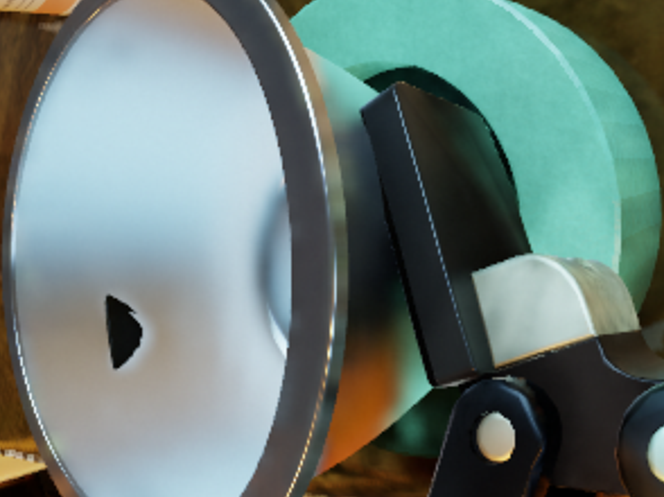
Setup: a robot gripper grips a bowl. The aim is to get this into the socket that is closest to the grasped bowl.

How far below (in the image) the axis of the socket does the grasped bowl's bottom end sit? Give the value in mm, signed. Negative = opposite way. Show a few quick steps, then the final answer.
Leading end at x=360, y=261, socket at x=374, y=222
Gap along the axis ≈ 5.9 mm
Pushed straight in, it lands at x=378, y=257
Its miss has a component of 35.1 px toward the bottom of the picture
Scale that way ≈ 4.78 px/mm
Offset = 35.1 / 4.78 = 7.3 mm
Answer: 7.3
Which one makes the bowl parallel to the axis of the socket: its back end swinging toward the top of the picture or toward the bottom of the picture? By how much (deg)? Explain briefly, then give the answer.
Leading end at x=360, y=261
50 mm back along its center line: x=143, y=264
If it were straight, that would be at x=147, y=309
The difference has a component of 45.4 px toward the top of the picture
At about 6.72 px/mm, that's 45.4 / 6.72 = 6.8 mm
Its back end leans asin(6.8 / 50) = 8° that way, so its leading end points toward the bottom of the picture
Answer: 8 degrees down
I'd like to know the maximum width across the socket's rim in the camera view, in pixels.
318
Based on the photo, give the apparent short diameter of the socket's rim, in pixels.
252
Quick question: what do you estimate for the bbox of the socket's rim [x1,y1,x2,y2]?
[265, 60, 521, 377]
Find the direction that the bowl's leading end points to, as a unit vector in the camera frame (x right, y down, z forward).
[0.64, 0.05, 0.77]
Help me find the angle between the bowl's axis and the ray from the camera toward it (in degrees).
40
